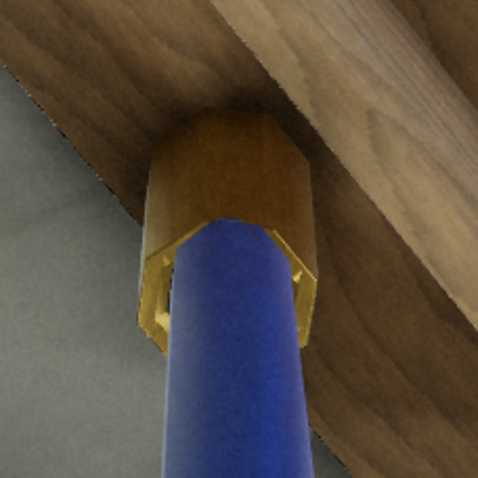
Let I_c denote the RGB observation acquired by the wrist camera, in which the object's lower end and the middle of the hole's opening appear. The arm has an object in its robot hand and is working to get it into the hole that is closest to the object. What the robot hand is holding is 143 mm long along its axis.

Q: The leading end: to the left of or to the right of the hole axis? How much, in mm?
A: Right, 0.2 mm
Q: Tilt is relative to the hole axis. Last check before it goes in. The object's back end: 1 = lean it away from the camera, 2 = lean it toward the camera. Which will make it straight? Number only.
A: 1
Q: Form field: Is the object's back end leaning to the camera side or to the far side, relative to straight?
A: The back end leans 10° to the camera side.
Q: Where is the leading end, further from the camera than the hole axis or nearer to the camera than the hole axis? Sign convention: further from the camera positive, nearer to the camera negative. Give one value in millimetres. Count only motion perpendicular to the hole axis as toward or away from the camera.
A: -10.1
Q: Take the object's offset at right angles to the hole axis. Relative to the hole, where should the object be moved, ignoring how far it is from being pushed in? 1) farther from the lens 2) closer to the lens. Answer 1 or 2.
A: 1
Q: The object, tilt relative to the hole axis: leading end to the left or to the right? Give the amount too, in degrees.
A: 0 degrees
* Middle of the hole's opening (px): [226, 302]
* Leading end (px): [228, 228]
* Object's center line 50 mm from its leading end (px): [234, 424]
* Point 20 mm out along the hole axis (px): [227, 410]
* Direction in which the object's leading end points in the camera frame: [0.01, -0.16, 0.99]
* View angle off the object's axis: 17 degrees
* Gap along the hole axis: 4.1 mm
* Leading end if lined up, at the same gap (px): [226, 322]
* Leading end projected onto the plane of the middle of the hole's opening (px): [228, 208]
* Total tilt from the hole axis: 10 degrees
